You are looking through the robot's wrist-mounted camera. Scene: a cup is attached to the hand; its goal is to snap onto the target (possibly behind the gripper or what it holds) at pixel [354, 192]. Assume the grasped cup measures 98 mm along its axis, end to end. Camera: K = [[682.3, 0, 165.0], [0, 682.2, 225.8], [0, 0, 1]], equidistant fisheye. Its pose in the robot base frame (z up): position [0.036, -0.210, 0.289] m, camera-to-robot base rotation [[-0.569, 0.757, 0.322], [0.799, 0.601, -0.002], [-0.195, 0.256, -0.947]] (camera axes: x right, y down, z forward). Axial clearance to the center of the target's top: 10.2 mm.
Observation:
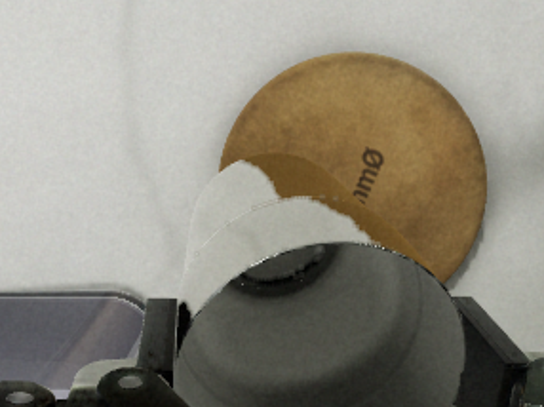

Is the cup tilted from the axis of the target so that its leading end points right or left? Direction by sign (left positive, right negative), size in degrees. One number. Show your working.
Leading end at [269, 224]
50 mm back along its center line: [291, 287]
If it were straight, that would be at [260, 270]
The difference has a component of 32.2 px right
At about 3.55 px/mm, that's 32.2 / 3.55 = 9.1 mm
Its tail end leans asin(9.1 / 50) = 10° that way, so its leading end points left
Answer: 10
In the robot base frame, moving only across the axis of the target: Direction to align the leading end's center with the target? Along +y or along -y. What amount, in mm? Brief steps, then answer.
Move right ≈ 30.1 mm, along [-0.58, 0.81, 0.00]
Move toward the bottom of the picture ≈ -10.8 mm, along [0.81, 0.58, 0.00]
y: 30.1 × 0.81 + -10.8 × 0.58 = 18.1 mm
Answer: +y, 18.1 mm
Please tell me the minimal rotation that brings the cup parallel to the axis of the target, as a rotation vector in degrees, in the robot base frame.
[12, 1, 0]
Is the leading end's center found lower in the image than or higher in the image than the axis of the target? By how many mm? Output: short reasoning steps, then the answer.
Leading end at [269, 224], target at [354, 192]
Gap along the axis ≈ 10.2 mm
Pushed straight on, it lands at [270, 217]
Its miss has a component of 29.1 px toward the bottom of the picture
Scale that way ≈ 2.7 px/mm
Offset = 29.1 / 2.7 = 10.8 mm
Answer: lower, 10.8 mm
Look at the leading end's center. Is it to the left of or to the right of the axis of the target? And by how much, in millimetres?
left, 30.1 mm
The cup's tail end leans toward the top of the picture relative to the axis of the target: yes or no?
no
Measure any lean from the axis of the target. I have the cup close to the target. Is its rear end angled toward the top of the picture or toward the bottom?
Bottom
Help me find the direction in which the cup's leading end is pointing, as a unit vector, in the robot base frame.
[0.02, -0.21, -0.98]
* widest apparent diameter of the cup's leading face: 135 px
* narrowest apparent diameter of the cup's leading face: 125 px
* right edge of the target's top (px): [487, 199]
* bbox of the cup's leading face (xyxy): [201, 159, 335, 285]
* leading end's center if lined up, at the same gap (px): [356, 198]
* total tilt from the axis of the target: 12°
